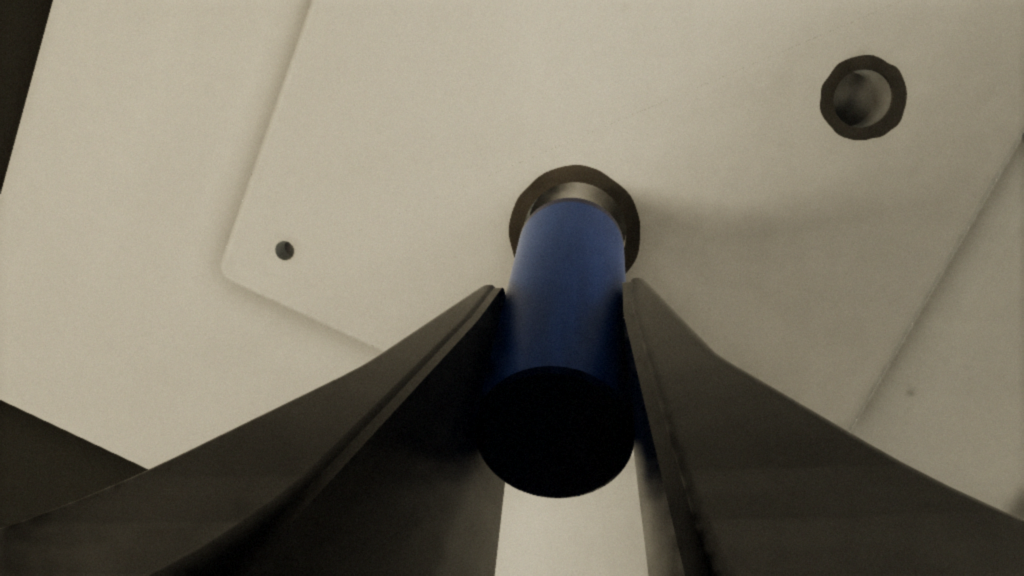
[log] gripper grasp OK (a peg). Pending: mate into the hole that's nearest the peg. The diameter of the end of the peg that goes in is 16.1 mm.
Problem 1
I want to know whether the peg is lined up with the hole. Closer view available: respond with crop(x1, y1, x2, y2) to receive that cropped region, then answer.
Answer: crop(310, 60, 690, 440)
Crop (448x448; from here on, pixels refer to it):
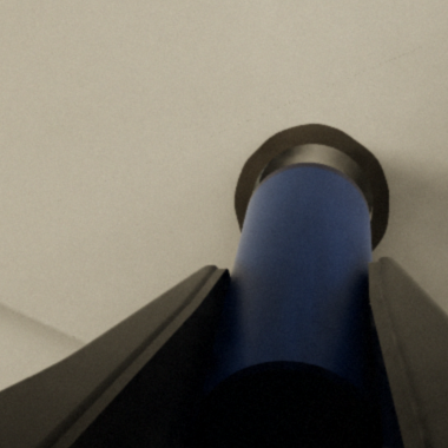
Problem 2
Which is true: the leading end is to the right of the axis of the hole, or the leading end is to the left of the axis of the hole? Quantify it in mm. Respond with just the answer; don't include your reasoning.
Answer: 0.0 mm
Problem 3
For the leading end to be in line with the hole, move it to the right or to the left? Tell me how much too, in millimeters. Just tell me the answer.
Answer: 0.0 mm
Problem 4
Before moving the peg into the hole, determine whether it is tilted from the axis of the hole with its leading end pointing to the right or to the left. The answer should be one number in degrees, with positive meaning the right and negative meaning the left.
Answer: -1
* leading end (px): (307,219)
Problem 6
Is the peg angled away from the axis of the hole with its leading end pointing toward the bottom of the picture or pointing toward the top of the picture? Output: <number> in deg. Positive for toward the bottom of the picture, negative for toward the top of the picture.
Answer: -14
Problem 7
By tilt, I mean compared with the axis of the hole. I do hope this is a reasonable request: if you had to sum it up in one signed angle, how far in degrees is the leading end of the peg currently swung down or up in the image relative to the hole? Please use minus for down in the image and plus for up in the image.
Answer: +14°
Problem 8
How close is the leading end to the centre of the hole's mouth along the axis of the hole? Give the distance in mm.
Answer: Unclear from nearly end-on: probably 1 to 16 mm. A look from the side would help.
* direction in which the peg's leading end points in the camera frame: [0.10, -0.43, 0.90]
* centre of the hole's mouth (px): (311,205)
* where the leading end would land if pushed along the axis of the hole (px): (312,208)
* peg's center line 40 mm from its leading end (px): (291,381)
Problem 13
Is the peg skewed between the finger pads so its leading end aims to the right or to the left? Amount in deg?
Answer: 0 deg
